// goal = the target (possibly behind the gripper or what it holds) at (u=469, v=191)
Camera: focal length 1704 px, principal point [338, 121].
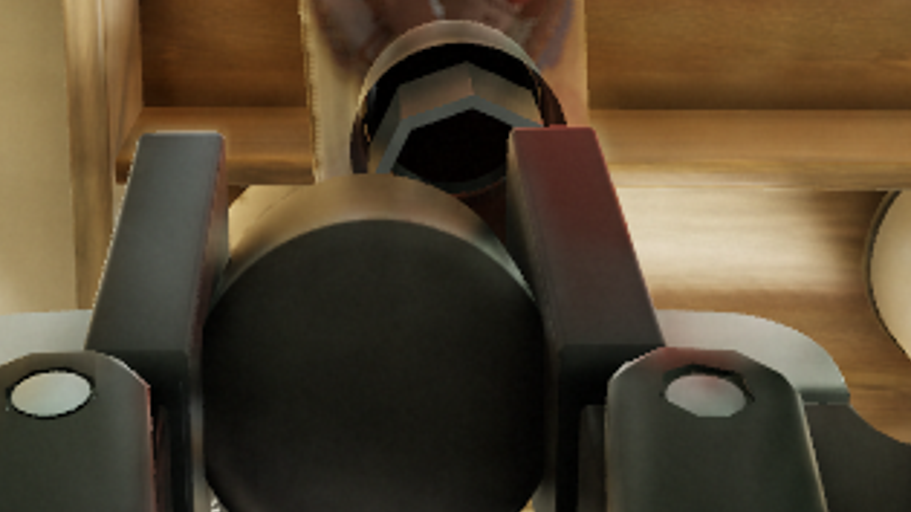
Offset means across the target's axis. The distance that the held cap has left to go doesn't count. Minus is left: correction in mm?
10.4 mm
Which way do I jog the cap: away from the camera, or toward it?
away
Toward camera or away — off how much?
3.1 mm toward the camera.
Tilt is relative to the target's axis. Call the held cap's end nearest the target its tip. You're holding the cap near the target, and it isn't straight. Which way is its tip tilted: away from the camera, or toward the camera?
away
